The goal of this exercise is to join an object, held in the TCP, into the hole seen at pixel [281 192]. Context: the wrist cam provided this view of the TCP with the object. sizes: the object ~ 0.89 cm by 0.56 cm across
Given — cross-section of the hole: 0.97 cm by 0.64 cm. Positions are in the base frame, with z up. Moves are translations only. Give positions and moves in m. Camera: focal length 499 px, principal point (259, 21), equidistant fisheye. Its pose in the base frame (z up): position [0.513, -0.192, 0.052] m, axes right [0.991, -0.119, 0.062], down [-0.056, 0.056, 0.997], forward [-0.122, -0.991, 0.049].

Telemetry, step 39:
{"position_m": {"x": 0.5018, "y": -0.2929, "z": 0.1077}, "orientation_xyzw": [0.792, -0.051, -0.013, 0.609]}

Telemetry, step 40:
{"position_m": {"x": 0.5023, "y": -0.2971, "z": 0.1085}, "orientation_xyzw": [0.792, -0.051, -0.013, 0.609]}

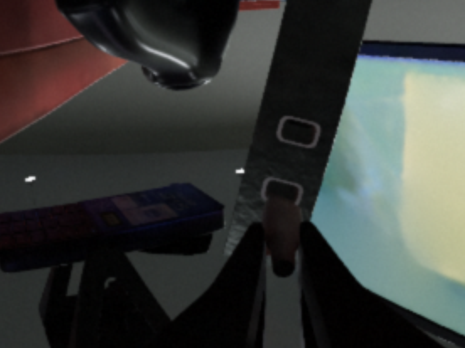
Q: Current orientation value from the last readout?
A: [0.792, -0.051, -0.013, 0.609]

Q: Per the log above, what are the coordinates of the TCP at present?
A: {"x": 0.5023, "y": -0.2971, "z": 0.1085}

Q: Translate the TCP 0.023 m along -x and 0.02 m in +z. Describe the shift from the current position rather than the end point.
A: {"x": -0.0230, "y": 0.0000, "z": 0.0200}
